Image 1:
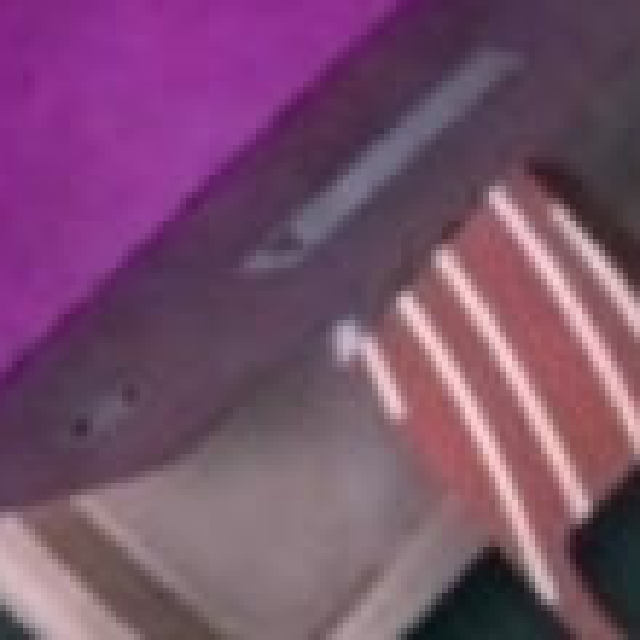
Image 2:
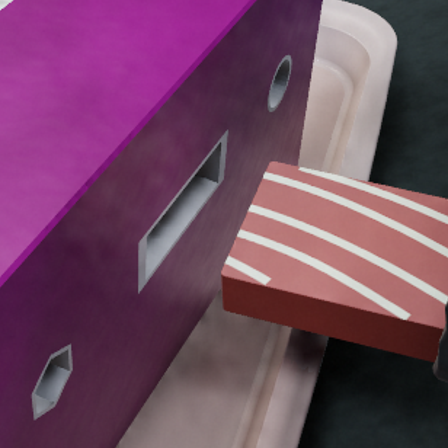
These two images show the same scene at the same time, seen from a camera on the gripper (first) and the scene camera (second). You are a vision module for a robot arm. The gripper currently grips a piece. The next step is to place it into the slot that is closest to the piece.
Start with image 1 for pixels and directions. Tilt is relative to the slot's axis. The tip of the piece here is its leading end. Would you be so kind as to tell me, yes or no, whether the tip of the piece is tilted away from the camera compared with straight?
Yes
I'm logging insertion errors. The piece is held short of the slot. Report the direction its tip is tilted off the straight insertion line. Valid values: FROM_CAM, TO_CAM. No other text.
FROM_CAM
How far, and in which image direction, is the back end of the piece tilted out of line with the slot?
3° to the right
